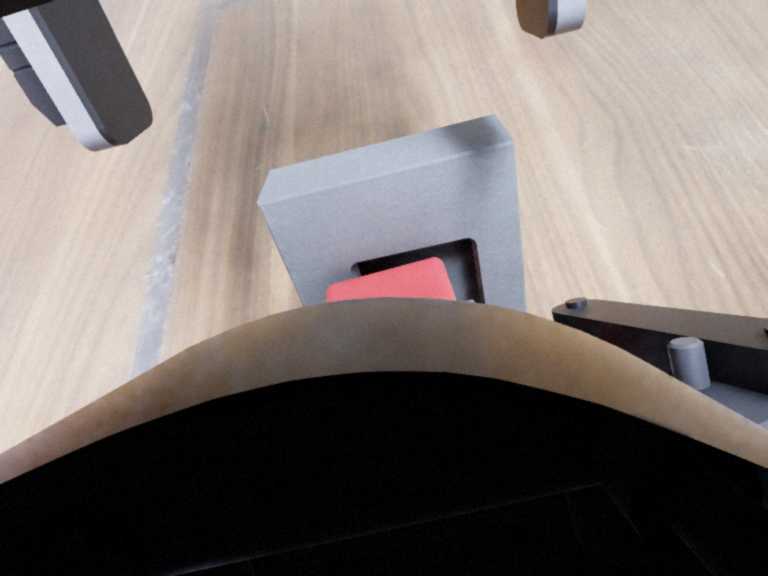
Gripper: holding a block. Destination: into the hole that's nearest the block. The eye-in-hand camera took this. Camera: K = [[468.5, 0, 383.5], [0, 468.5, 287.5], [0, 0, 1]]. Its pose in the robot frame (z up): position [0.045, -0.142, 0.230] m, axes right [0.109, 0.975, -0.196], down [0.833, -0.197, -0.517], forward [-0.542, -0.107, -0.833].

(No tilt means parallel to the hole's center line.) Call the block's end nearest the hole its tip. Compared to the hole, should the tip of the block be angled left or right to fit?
Right.
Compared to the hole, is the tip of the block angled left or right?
Left.
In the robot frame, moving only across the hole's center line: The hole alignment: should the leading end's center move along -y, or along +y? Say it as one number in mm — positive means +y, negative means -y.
10.6
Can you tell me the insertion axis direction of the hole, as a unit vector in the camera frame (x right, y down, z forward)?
[-0.03, -0.60, 0.80]
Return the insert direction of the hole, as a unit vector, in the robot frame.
[-0.94, 0.00, -0.35]
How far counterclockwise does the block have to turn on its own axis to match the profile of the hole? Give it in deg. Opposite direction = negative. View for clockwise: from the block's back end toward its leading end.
-1
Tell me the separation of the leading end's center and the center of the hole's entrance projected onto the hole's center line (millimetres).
2.7 mm
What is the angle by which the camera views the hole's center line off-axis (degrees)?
39°
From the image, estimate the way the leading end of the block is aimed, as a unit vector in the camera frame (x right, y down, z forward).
[-0.08, -0.57, 0.81]
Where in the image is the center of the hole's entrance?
(422, 300)
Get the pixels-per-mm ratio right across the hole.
2.7
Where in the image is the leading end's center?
(396, 312)
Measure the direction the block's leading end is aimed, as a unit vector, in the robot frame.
[-0.93, -0.05, -0.37]
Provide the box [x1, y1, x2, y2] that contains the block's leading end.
[326, 253, 458, 363]
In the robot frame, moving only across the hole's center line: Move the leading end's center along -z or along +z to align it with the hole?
+z
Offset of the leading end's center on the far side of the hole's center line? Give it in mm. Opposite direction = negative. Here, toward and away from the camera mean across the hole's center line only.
2.1
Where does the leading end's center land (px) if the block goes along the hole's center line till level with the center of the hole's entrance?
(395, 307)
